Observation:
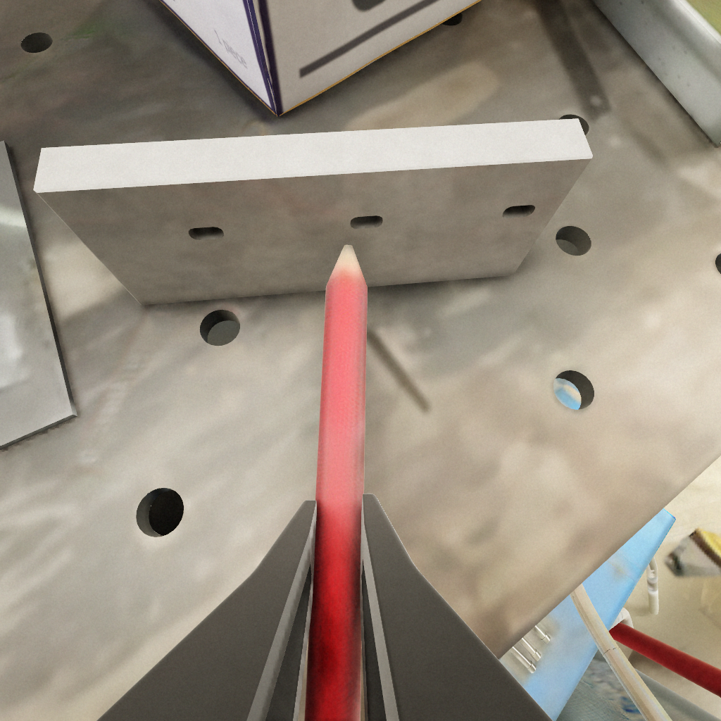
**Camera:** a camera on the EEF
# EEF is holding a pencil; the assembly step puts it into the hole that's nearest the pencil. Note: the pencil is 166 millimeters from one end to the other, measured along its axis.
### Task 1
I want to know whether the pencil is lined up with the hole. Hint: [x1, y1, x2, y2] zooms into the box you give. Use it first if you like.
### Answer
[250, 180, 420, 350]
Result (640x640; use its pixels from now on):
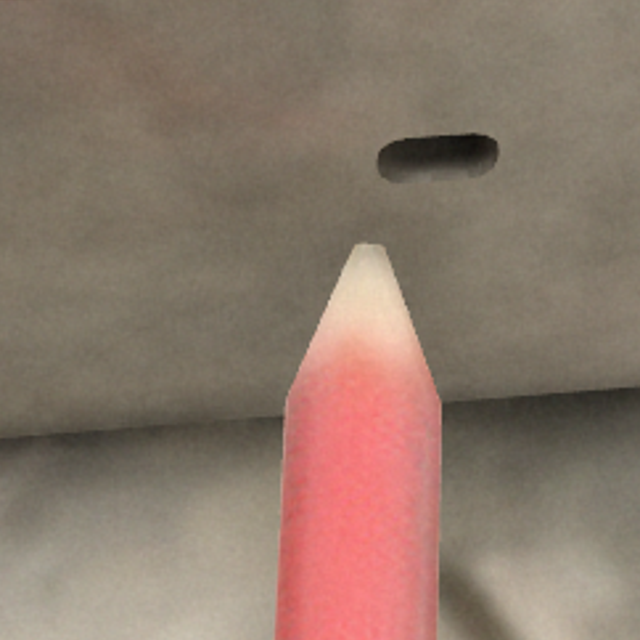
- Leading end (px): (369, 248)
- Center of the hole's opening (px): (437, 159)
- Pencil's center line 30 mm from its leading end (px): (358, 576)
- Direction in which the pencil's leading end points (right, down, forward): [0.02, -0.95, 0.31]
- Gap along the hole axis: 8.4 mm
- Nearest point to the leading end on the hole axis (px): (449, 239)
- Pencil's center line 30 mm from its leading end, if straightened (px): (407, 568)
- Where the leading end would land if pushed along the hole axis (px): (359, 167)

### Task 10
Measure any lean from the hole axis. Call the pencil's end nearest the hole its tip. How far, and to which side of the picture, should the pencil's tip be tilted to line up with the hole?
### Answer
7.7° to the left

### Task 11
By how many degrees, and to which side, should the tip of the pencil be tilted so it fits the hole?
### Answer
7.7° to the left

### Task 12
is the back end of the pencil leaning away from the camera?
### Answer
yes

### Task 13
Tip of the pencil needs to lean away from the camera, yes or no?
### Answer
Yes

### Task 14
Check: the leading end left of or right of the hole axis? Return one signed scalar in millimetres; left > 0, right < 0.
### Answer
6.9

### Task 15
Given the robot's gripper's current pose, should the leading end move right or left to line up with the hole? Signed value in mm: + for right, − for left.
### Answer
6.9
